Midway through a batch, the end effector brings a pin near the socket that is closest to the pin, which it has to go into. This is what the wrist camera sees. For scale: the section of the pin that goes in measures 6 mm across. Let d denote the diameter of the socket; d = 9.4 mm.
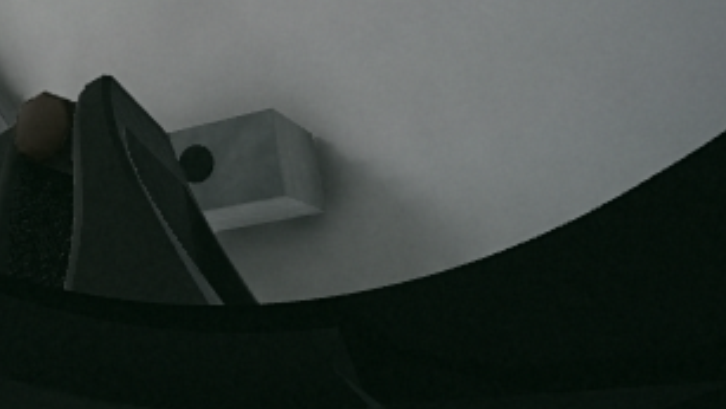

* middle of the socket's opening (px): (196, 163)
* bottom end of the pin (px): (185, 180)
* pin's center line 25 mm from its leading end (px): (135, 161)
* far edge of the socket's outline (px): (179, 158)
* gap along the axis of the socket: 7.8 mm
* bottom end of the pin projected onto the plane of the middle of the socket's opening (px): (198, 184)
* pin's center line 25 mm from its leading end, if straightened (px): (134, 164)
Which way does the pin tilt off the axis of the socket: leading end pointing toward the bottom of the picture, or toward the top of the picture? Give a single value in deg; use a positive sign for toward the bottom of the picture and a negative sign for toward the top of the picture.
1
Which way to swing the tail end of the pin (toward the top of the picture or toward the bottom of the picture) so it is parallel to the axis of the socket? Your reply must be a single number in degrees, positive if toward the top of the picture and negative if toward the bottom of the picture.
-1
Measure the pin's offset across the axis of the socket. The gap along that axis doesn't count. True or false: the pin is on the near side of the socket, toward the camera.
True
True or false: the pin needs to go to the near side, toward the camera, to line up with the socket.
False
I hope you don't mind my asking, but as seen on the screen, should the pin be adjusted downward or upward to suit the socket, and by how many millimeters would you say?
Upward, 4.5 mm
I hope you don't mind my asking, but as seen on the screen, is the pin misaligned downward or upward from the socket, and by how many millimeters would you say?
Downward, 4.5 mm
